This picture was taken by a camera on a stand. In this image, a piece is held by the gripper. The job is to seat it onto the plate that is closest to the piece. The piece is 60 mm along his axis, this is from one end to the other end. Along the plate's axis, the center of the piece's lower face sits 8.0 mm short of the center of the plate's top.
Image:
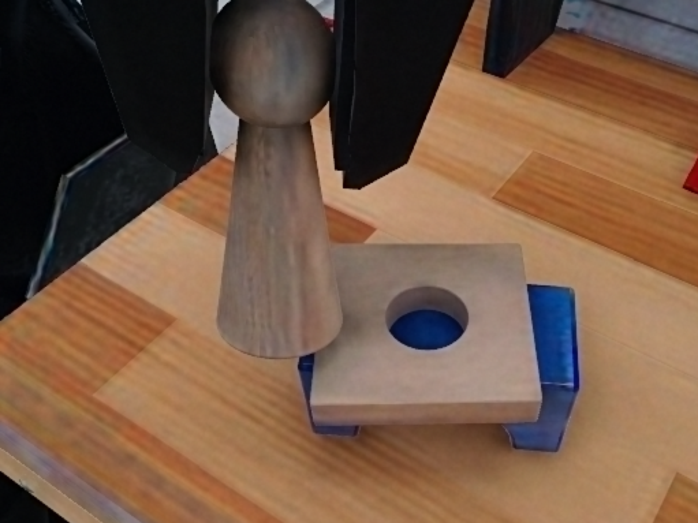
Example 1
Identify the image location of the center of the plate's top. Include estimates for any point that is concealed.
[425, 315]

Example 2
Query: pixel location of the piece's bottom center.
[280, 321]

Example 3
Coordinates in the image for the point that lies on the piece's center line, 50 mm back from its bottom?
[273, 62]

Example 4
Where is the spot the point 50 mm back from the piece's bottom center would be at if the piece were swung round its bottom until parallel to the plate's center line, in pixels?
[228, 99]

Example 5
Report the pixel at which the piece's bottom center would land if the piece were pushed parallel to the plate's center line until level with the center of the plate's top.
[286, 346]

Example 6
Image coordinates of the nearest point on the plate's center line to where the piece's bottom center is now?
[425, 290]

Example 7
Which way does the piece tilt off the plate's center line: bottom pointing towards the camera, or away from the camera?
towards

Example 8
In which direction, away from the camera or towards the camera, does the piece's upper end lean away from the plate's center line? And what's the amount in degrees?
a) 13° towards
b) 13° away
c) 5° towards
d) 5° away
b

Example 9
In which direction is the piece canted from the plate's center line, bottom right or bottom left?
left

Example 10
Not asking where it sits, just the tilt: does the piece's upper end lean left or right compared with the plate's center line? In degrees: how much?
right, 7°

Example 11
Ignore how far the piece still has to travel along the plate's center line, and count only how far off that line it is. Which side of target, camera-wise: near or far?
Near.

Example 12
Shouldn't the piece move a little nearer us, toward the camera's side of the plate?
No
